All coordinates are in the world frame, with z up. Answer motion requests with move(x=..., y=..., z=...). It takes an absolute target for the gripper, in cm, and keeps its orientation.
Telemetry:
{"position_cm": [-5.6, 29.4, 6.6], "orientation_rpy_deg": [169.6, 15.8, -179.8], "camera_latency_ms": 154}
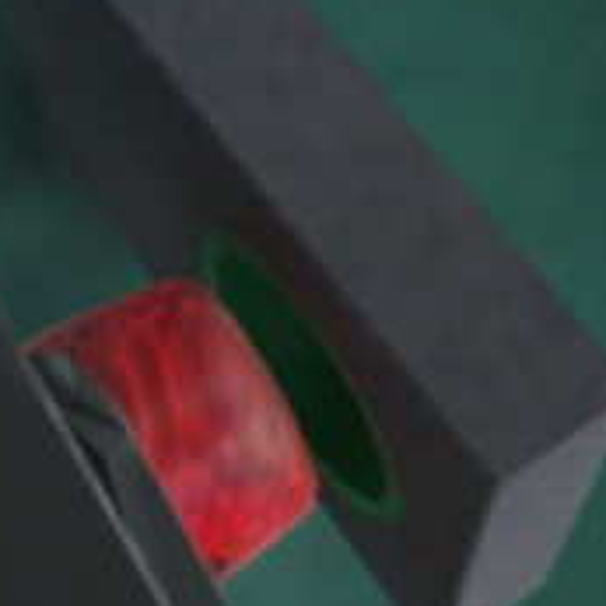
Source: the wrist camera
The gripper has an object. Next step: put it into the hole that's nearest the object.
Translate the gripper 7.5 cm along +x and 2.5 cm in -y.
move(x=1.9, y=26.9, z=6.6)
